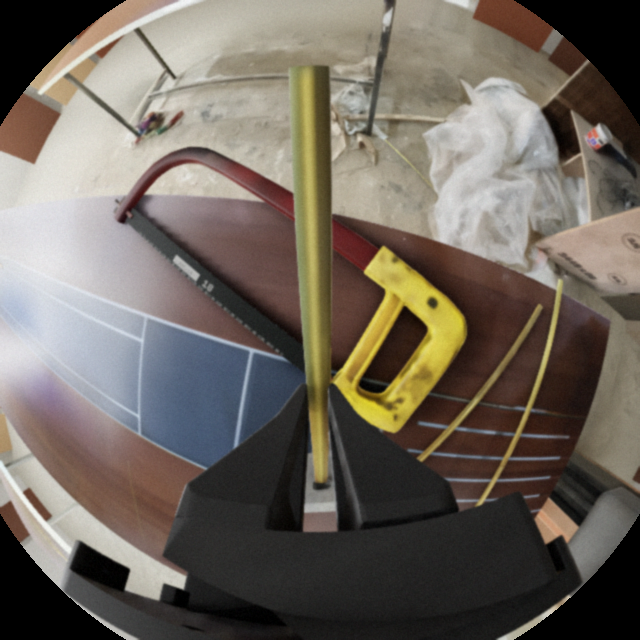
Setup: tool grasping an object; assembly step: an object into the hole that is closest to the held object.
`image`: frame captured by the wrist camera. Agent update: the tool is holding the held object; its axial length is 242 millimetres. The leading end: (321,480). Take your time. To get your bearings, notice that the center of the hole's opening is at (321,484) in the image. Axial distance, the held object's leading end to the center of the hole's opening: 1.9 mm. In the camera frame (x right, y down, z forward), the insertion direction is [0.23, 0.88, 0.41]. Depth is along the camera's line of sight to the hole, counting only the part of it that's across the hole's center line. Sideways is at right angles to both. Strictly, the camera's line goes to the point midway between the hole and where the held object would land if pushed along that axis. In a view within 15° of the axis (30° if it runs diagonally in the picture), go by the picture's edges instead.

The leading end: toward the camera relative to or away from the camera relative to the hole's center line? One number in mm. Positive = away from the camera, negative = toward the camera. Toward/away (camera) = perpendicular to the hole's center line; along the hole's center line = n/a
3.1
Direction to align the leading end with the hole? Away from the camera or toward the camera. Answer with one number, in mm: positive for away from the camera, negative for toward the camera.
-3.1
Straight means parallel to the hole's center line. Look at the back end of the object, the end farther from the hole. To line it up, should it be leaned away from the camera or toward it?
Away
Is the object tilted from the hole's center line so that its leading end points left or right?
left
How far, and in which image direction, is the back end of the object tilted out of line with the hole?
7° to the right
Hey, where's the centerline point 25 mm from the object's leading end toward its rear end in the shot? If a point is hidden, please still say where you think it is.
(320,470)
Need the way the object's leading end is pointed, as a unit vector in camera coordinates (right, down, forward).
[0.01, 0.80, 0.59]
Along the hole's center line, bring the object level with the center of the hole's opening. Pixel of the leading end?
(321,481)
